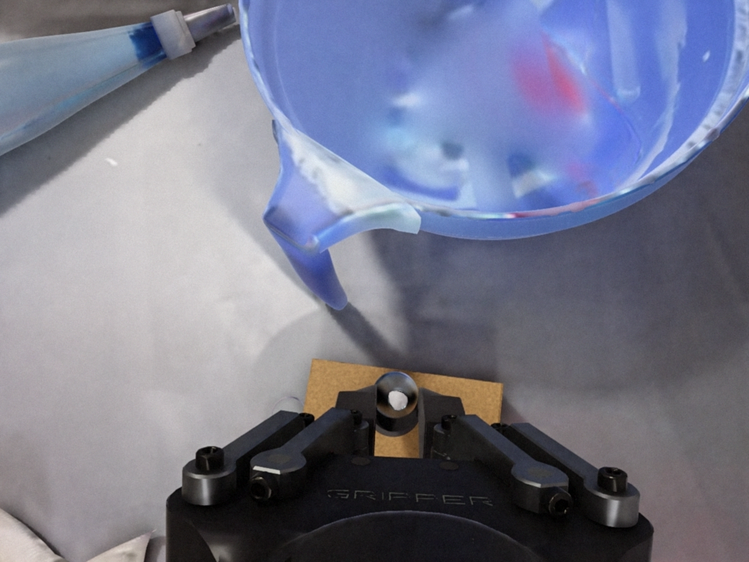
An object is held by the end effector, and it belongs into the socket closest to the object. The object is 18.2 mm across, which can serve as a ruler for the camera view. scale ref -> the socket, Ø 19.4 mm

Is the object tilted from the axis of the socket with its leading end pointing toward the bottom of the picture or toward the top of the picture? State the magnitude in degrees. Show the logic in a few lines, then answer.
Leading end at (395, 394)
30 mm back along its center line: (398, 400)
If it were straight, that would be at (387, 386)
The difference has a component of 13.4 px toward the bottom of the picture
At about 2.94 px/mm, that's 13.4 / 2.94 = 4.6 mm
Its back end leans asin(4.6 / 30) = 9° that way, so its leading end points toward the top of the picture
So: 9 degrees up

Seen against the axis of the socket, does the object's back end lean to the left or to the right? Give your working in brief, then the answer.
Leading end at (395, 394)
30 mm back along its center line: (398, 400)
If it were straight, that would be at (387, 386)
The difference has a component of 10.1 px to the right
At about 2.89 px/mm, that's 10.1 / 2.89 = 3.5 mm
Its back end leans asin(3.5 / 30) = 7° that way, so its leading end points to the left
So: Right

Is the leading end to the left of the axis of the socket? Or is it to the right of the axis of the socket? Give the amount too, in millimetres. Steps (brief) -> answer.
Leading end at (395, 394), socket at (393, 407)
Gap along the axis ≈ 16.8 mm
Pushed straight in, it lands at (398, 398)
Its miss has a component of 5.3 px to the right
Scale that way ≈ 2.37 px/mm
Offset = 5.3 / 2.37 = 2.2 mm
So: 2.2 mm right

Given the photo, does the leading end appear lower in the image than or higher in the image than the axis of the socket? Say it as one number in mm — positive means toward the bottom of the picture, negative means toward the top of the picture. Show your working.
Leading end at (395, 394), socket at (393, 407)
Gap along the axis ≈ 16.8 mm
Pushed straight in, it lands at (398, 398)
Its miss has a component of 9.4 px toward the top of the picture
Scale that way ≈ 2.42 px/mm
Offset = 9.4 / 2.42 = 3.9 mm
So: -3.9

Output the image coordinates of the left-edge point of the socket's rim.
(370, 407)

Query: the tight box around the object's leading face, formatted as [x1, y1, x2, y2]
[372, 371, 418, 418]

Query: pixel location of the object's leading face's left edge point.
(372, 395)

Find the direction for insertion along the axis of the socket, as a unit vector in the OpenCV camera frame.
[0.12, 0.27, 0.95]

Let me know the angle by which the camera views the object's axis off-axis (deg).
4

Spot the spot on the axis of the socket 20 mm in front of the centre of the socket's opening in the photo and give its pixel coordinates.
(388, 404)
